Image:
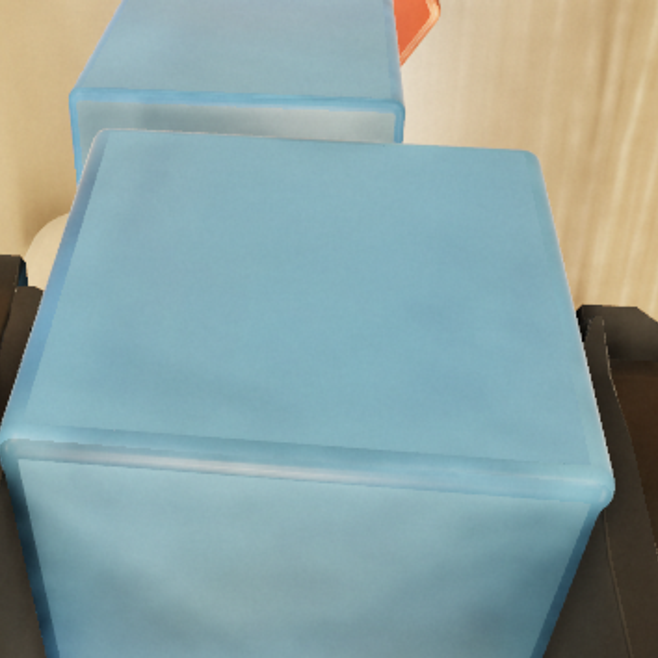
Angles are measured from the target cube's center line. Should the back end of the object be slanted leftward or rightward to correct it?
It should be slanted leftward.
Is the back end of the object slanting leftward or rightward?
It slants rightward.
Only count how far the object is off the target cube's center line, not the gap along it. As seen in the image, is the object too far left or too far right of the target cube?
Too far right
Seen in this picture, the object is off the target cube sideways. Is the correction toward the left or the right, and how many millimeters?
Toward the left, 6.1 mm
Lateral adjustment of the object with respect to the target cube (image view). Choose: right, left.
Left
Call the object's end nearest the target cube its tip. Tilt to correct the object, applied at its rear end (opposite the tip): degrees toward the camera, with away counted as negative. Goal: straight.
7°
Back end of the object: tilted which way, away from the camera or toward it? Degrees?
Away from the camera, 7°
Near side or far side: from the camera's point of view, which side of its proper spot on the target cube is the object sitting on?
Near side
